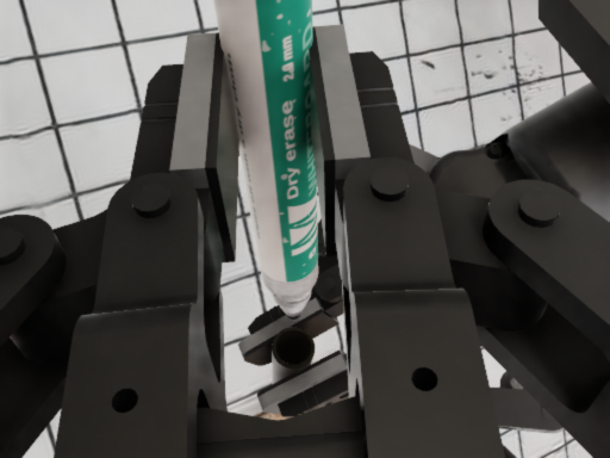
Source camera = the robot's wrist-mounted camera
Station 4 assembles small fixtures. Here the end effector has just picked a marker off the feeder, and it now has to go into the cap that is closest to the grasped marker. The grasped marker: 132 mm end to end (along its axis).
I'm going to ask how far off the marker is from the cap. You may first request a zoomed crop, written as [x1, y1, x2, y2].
[200, 230, 390, 420]
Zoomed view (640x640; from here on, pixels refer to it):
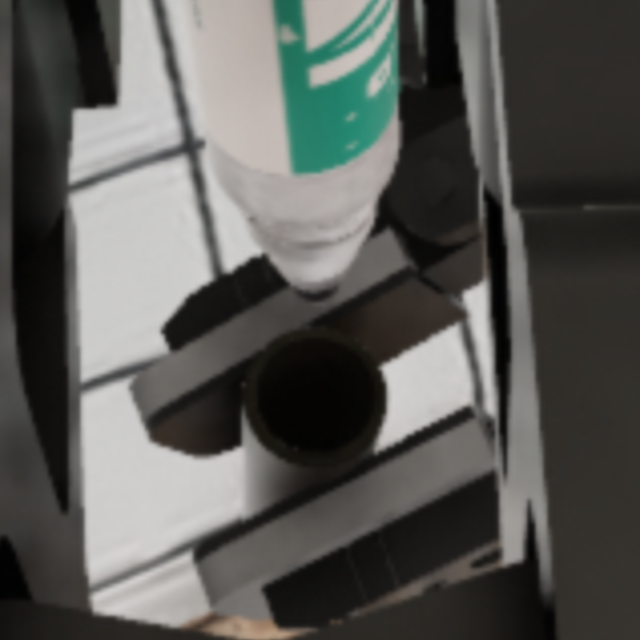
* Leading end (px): [318, 298]
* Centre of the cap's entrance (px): [315, 394]
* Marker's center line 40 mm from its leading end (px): [295, 66]
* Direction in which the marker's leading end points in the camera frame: [0.03, 0.56, 0.83]
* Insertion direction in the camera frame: [-0.07, 0.51, 0.86]
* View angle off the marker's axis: 26 degrees
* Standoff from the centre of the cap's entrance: 37.9 mm
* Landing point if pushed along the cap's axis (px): [299, 433]
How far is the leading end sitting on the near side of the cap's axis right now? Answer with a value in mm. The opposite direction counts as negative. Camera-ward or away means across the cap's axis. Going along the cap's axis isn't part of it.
+4.7
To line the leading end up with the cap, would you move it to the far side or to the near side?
Far side
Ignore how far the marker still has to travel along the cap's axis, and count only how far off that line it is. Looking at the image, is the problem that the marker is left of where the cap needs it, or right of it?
It's left of it.
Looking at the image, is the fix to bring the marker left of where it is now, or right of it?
The fix is to bring it right.
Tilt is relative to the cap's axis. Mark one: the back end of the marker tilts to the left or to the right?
left
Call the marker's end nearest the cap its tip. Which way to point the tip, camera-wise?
Away from the camera.
